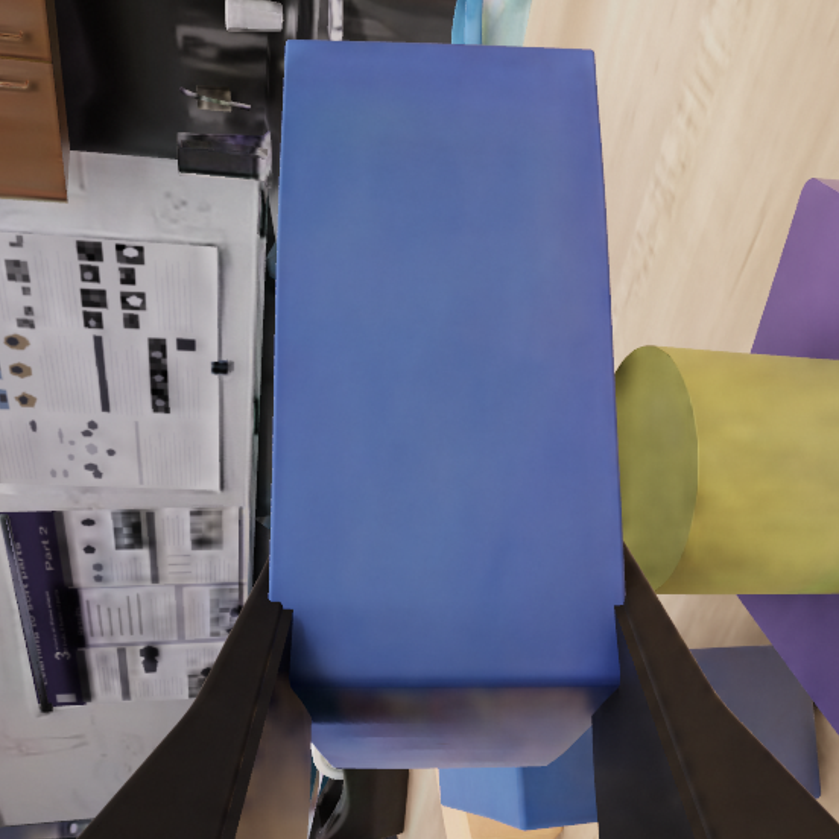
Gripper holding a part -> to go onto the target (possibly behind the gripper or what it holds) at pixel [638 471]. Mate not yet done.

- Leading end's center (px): (568, 471)
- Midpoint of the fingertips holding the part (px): (458, 581)
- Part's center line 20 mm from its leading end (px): (429, 471)
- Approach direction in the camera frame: [0.96, -0.05, 0.28]
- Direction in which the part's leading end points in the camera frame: [1.00, -0.01, 0.07]
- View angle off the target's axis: 65 degrees
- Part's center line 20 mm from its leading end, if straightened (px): (433, 472)
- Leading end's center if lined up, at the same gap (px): (547, 472)
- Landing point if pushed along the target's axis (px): (664, 470)
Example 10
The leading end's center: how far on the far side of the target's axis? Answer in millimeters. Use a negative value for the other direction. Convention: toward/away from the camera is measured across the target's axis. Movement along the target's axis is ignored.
-9.0
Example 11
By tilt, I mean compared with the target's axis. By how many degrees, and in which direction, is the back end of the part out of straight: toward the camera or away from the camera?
13°, away from the camera
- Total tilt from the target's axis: 13 degrees
